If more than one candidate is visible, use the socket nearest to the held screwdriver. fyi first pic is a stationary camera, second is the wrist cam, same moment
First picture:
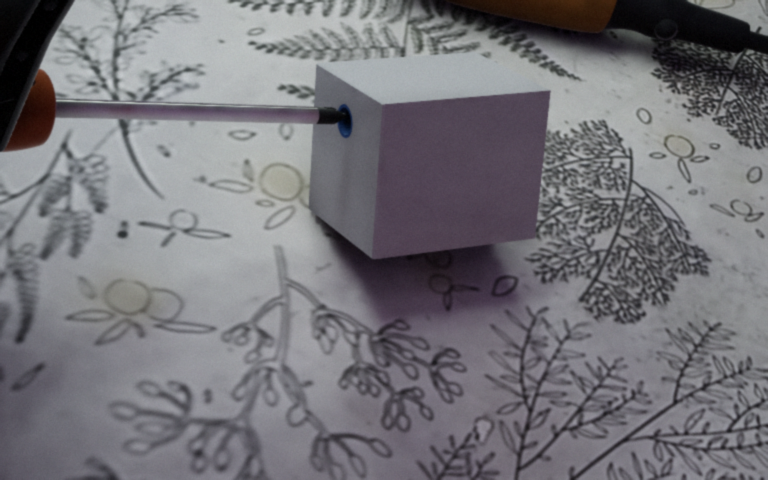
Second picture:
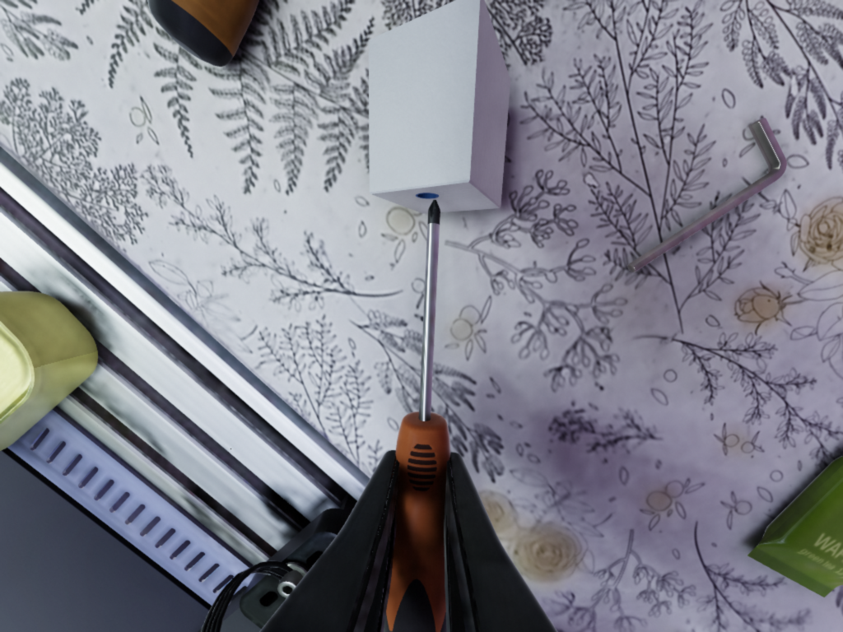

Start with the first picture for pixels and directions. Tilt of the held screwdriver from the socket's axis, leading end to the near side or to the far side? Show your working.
If it were straight, the held screwdriver would be seen about 64° from end-on
It's seen about 60° from end-on
Its tail end leans 64 - 60 = 4° to the near side, so its leading end points to the far side
Answer: far side
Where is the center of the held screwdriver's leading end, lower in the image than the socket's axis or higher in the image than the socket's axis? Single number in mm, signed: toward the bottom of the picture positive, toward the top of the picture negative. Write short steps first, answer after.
Leading end at (344, 116), socket at (344, 121)
Gap along the axis ≈ 2.3 mm
Pushed straight in, it lands at (353, 115)
Its miss has a component of 4.9 px toward the top of the picture
Scale that way ≈ 4.36 px/mm
Offset = 4.9 / 4.36 = 1.1 mm
Answer: -1.1
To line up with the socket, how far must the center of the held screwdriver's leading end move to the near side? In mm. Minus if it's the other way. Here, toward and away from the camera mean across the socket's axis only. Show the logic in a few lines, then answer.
The first picture: leading end at (344, 116), socket at (344, 121)
The second picture: leading end at (434, 200), socket at (427, 195)
Let g be the gap along the axis, d the offset away from the first picture's camera, and s the offset downward in the first picture
s ≈ -1.1 mm
In the first picture it looks -0.1 mm out along the axis: 0.9 g + 0.44 d = -0.1
In the second picture it looks 2.5 mm across the axis (right is positive): -0.68 d + 0.73 s = 2.5
Solving: g = 2.3 mm, d = -4.9 mm
Answer: -4.9
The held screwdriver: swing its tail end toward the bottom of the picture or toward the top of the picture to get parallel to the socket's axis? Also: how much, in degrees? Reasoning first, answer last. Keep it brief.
Leading end at (344, 116)
50 mm back along its center line: (141, 110)
If it were straight, that would be at (136, 134)
The difference has a component of 22.9 px toward the top of the picture
At about 4.7 px/mm, that's 22.9 / 4.7 = 4.9 mm
Its tail end leans asin(4.9 / 50) = 6° that way, so its leading end points toward the bottom of the picture
Answer: down, 6 deg
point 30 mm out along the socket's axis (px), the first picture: (224, 131)
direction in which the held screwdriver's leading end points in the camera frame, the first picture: [0.85, -0.01, 0.53]
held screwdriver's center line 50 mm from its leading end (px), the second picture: (427, 354)
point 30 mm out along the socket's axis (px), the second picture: (424, 285)
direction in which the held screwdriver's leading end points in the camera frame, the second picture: [0.05, -1.00, -0.06]
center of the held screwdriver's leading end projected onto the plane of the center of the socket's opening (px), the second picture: (435, 192)
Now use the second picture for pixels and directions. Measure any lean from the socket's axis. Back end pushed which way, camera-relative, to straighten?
Away from the camera.
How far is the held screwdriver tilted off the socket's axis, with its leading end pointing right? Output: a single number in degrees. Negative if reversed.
1
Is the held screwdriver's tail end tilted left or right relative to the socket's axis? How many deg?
left, 1 deg
